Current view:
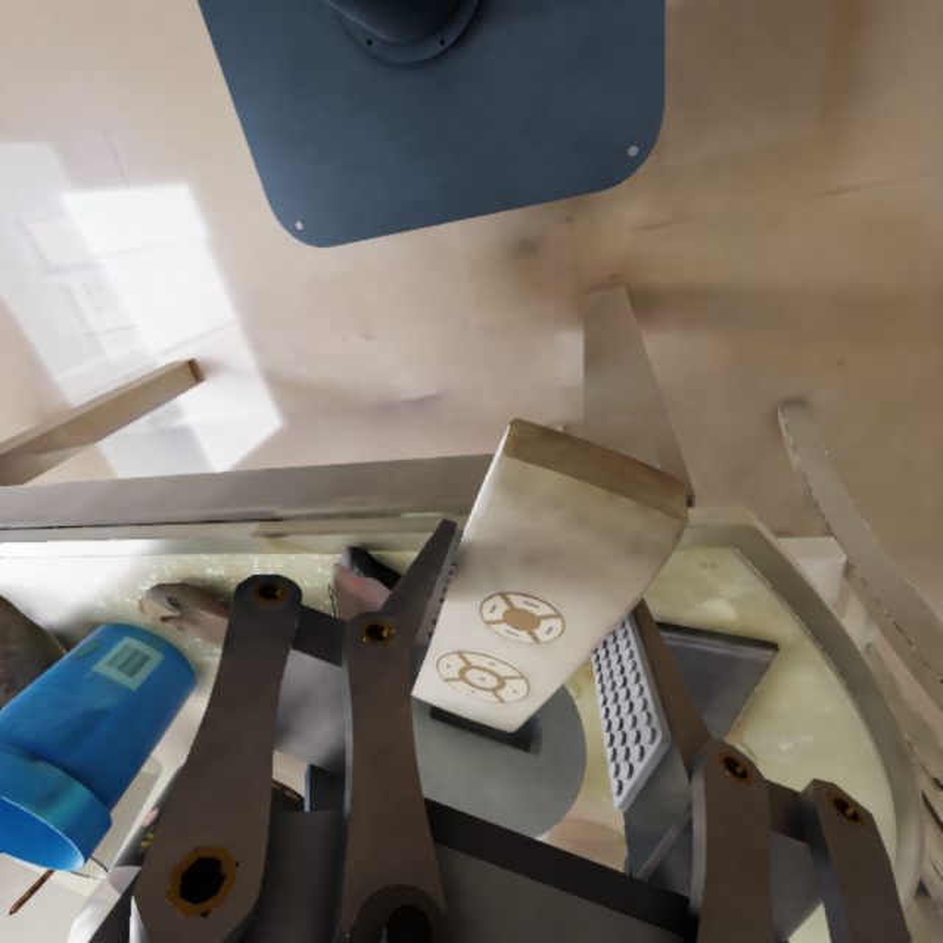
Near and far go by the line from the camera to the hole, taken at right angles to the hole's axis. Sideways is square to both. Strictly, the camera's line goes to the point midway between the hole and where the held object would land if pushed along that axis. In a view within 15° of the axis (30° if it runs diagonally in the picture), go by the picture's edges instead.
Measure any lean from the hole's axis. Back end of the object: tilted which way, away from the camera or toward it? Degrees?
Toward the camera, 6°

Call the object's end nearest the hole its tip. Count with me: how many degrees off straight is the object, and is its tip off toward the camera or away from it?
6 degrees, away from the camera.

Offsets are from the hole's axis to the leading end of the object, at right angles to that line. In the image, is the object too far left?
Yes

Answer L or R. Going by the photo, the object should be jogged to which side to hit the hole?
R

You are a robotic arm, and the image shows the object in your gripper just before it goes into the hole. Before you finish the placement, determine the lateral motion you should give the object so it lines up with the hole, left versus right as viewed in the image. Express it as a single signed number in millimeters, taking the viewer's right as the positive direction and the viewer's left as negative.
+13.0 mm

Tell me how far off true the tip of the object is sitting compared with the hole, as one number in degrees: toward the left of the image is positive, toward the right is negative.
3°

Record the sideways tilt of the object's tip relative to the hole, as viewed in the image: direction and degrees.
Left, 3°

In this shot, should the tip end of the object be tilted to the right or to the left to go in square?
It should be tilted to the right.
